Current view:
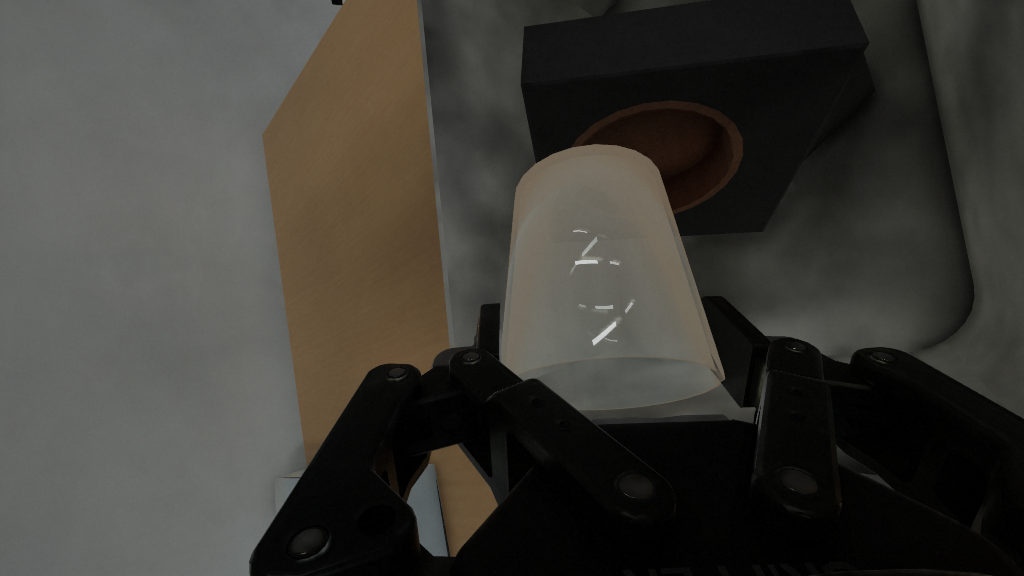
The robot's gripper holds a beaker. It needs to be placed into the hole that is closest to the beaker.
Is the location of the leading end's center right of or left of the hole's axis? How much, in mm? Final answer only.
25 mm left
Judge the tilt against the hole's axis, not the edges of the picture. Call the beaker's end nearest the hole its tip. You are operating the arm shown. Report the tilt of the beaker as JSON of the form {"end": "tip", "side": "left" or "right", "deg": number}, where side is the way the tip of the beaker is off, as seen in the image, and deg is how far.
{"end": "tip", "side": "left", "deg": 3.4}
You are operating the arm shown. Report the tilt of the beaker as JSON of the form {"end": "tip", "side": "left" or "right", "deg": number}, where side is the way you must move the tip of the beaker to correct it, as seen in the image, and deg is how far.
{"end": "tip", "side": "right", "deg": 3.4}
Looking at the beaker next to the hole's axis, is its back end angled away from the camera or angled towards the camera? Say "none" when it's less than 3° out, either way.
none
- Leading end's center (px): (586,196)
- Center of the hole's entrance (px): (648,170)
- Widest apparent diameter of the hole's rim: 167 px
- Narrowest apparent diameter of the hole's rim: 104 px
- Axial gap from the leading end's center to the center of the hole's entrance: 11 mm
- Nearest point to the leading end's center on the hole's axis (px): (650,191)
